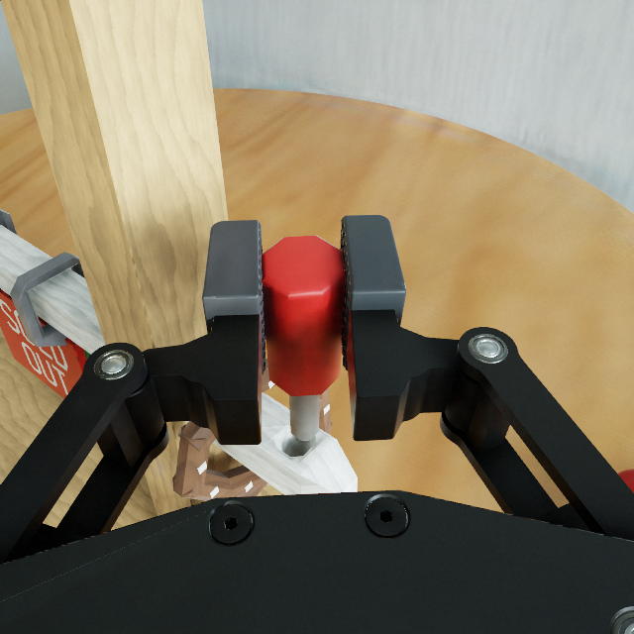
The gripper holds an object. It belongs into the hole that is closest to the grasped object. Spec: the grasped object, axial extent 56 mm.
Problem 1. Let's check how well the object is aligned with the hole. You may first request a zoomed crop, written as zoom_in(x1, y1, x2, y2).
zoom_in(210, 310, 420, 520)
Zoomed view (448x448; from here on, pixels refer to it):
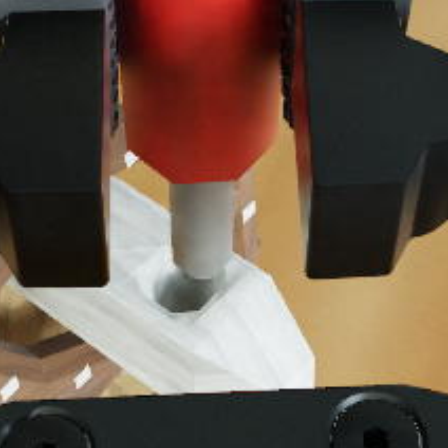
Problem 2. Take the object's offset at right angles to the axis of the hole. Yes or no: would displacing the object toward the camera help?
No
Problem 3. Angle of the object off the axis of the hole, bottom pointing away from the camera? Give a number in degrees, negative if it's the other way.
11
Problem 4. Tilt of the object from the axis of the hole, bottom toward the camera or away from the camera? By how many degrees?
11° away
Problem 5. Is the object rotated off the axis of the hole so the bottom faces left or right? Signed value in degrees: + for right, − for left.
-1
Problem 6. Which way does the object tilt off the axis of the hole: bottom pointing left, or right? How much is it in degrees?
1° left
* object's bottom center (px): (201, 268)
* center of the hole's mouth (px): (182, 278)
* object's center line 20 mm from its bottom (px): (200, 164)
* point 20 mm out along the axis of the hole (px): (175, 151)
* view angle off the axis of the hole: 39°
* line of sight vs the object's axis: 28°
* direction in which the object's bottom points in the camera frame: [-0.01, 0.61, 0.79]
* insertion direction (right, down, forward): [0.01, 0.75, 0.66]
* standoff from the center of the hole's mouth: 7.9 mm
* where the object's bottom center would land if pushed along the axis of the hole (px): (203, 316)
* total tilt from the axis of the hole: 11°
